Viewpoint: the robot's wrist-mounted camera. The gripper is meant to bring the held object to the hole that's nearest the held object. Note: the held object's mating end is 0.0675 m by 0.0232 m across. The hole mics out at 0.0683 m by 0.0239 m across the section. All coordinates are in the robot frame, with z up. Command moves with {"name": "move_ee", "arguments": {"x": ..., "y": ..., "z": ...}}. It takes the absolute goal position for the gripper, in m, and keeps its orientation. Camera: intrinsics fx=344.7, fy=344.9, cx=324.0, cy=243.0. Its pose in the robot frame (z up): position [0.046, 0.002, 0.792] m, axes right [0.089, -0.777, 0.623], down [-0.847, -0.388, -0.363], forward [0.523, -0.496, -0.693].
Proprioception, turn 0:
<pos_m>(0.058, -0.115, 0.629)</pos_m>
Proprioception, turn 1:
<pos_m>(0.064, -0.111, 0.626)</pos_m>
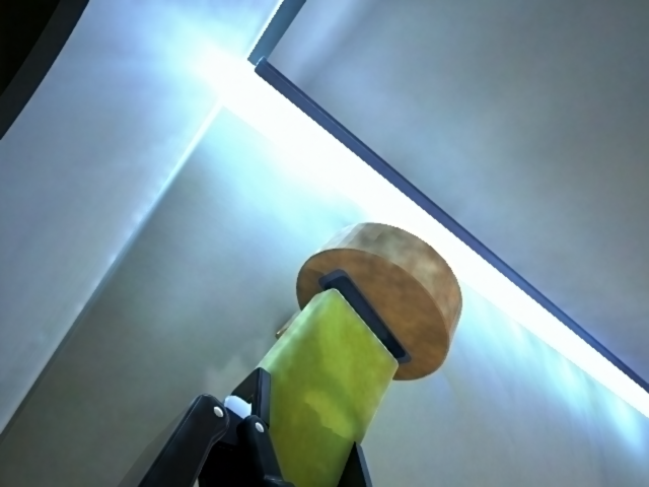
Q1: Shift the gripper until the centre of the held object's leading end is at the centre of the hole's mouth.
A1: {"name": "move_ee", "arguments": {"x": 0.070, "y": -0.116, "z": 0.626}}
